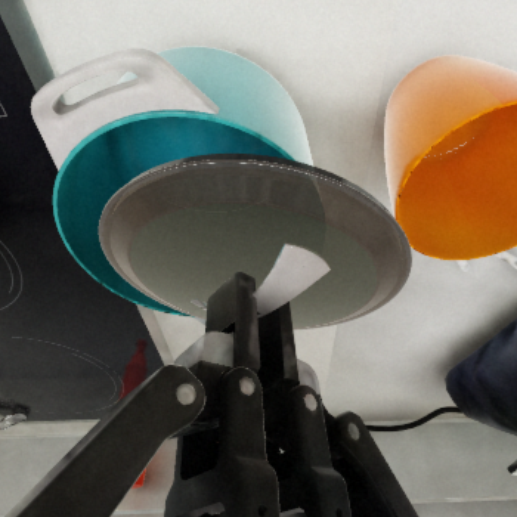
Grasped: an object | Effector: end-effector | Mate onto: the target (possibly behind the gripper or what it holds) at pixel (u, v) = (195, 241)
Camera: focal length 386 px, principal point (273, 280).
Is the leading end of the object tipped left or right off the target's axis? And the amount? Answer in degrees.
5° right
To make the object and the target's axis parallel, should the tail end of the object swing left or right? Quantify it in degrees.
5° right
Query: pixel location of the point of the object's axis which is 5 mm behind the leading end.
(254, 274)
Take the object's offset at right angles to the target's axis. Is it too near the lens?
Yes
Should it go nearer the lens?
No
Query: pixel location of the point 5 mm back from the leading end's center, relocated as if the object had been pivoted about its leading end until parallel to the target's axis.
(256, 272)
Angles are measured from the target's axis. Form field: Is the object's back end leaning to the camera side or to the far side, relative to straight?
The back end leans 13° to the far side.
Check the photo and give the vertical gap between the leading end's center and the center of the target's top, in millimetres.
21
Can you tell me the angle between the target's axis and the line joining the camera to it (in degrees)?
44
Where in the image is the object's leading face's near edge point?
(275, 156)
